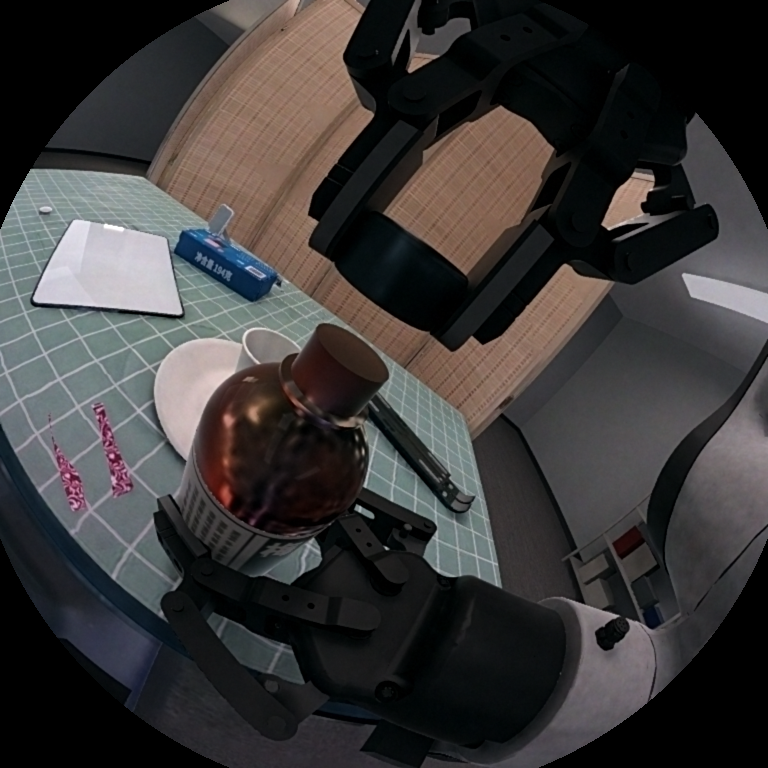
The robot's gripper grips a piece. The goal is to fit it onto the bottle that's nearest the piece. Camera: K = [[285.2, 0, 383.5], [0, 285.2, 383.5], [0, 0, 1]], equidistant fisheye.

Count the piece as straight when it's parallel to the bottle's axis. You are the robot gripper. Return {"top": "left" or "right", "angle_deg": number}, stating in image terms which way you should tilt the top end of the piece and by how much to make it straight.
{"top": "right", "angle_deg": 2}

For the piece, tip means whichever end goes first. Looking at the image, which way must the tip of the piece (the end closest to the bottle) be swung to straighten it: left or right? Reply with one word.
left

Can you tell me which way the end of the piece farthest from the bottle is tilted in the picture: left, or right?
Left

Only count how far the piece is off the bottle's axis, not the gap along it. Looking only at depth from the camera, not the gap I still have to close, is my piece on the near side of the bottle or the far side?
It's on the near side.

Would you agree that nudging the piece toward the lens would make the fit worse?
Yes

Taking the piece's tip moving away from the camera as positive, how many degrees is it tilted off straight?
3°

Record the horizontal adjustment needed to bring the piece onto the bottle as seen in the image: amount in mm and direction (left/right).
3.0 mm right

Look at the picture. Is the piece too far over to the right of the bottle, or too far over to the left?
left
